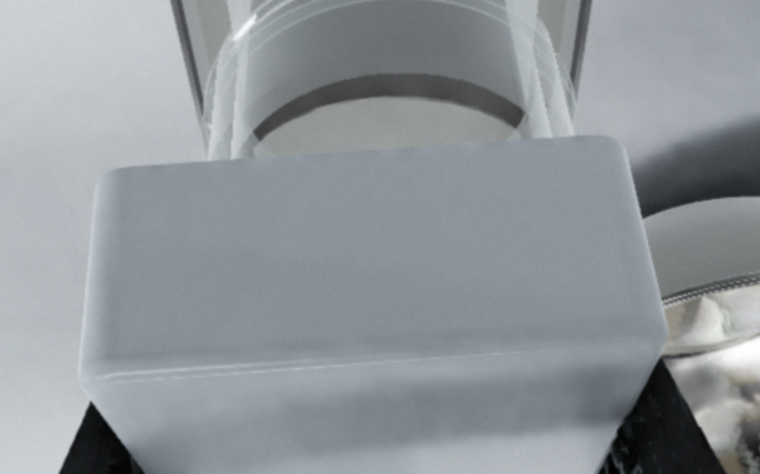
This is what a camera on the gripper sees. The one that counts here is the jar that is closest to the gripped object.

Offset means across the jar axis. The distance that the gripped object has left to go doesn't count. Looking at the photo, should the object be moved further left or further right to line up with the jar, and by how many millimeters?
Further right, 4 mm

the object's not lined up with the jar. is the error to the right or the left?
to the left

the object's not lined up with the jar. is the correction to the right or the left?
to the right

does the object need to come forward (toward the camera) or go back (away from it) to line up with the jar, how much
forward, 3 mm

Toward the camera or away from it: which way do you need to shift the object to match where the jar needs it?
Toward

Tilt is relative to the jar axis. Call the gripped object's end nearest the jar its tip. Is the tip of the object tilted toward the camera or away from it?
toward

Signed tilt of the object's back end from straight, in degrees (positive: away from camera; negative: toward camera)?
+10°

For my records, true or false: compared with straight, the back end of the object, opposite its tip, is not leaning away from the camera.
False
